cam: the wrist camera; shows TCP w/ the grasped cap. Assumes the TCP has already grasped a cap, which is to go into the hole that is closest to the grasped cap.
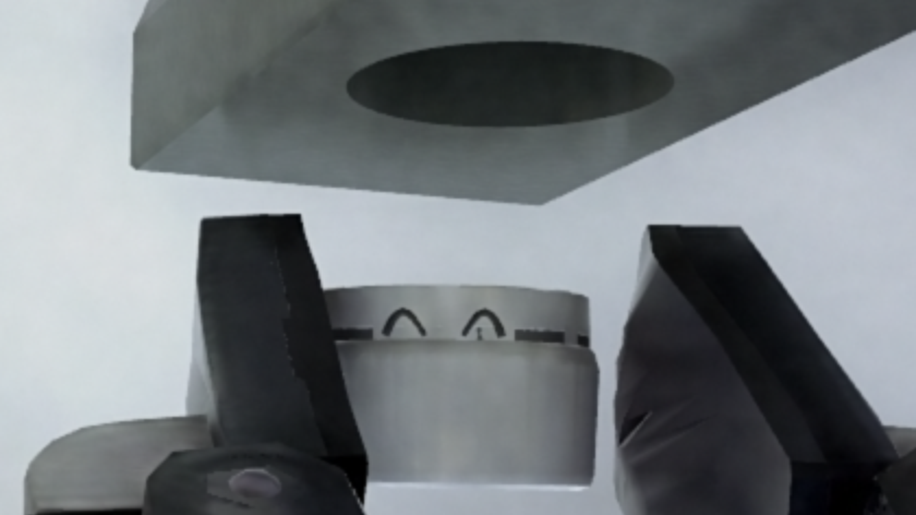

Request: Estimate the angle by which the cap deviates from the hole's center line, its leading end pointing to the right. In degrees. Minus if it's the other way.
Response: 0
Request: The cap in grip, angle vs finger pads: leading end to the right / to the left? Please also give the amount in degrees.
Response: 1° right
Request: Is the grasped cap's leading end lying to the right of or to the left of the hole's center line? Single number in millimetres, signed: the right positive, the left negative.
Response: -4.8
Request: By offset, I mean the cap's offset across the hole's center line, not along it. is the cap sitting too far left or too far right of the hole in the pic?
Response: too far left
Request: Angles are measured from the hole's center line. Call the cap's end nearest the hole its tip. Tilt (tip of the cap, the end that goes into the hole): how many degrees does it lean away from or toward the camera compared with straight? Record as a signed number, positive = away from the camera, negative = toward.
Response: -6°
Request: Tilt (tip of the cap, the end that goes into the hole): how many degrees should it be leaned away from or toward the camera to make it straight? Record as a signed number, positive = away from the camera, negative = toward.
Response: 6°
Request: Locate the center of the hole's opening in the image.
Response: (508, 87)
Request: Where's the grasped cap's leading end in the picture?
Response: (440, 296)
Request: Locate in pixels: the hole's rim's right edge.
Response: (674, 84)
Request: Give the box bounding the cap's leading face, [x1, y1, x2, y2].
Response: [295, 284, 588, 307]
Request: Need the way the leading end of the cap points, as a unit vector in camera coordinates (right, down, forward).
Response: [0.02, -1.00, 0.07]
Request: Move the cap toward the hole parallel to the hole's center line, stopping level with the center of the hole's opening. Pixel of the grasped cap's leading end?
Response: (441, 85)
